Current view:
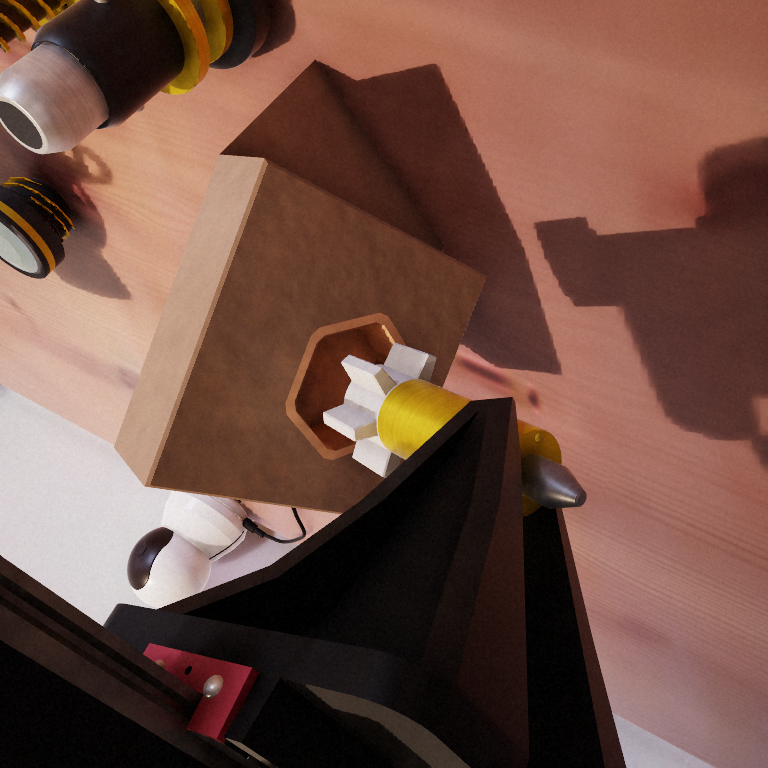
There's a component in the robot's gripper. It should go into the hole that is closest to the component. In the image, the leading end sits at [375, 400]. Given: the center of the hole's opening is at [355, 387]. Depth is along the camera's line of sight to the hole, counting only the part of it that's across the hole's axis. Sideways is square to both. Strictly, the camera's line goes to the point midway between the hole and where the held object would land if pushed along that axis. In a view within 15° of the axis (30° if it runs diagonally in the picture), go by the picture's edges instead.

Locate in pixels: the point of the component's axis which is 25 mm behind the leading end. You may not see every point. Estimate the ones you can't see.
[427, 425]
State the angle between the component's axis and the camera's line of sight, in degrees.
35.4
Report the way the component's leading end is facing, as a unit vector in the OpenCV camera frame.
[-0.53, -0.23, 0.81]
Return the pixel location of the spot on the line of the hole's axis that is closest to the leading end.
[376, 398]
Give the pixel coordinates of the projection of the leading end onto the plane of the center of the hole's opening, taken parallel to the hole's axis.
[354, 389]
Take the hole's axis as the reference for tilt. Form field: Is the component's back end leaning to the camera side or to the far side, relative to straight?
The back end leans 5.1° to the camera side.
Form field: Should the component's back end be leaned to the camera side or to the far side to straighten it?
The back end should be leaned 5.1° to the far side.
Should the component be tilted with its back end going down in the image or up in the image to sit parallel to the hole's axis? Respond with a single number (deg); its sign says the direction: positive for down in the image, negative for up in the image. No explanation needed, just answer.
1.4
